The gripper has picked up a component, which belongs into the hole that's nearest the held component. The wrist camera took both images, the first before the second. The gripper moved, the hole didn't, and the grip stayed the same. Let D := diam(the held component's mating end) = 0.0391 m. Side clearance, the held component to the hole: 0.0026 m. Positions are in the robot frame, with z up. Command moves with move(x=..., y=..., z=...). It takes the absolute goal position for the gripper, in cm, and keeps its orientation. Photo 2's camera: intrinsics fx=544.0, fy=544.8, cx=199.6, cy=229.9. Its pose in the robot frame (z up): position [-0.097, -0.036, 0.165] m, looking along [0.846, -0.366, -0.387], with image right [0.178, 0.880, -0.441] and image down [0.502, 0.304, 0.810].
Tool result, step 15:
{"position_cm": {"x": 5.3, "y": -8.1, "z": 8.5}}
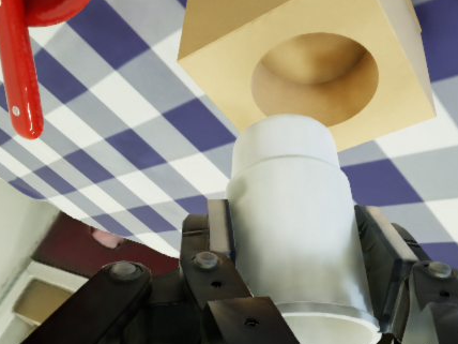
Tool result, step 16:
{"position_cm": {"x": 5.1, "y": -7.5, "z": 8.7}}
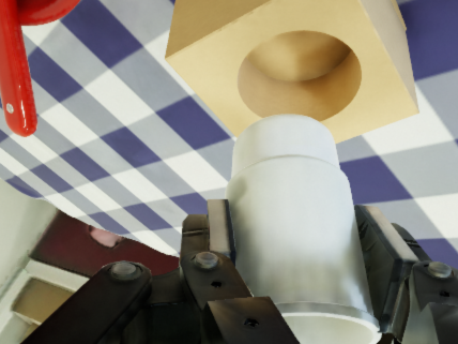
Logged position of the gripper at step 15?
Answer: {"x": 5.3, "y": -8.1, "z": 8.5}

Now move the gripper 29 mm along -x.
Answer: move(x=2.2, y=-7.5, z=8.7)
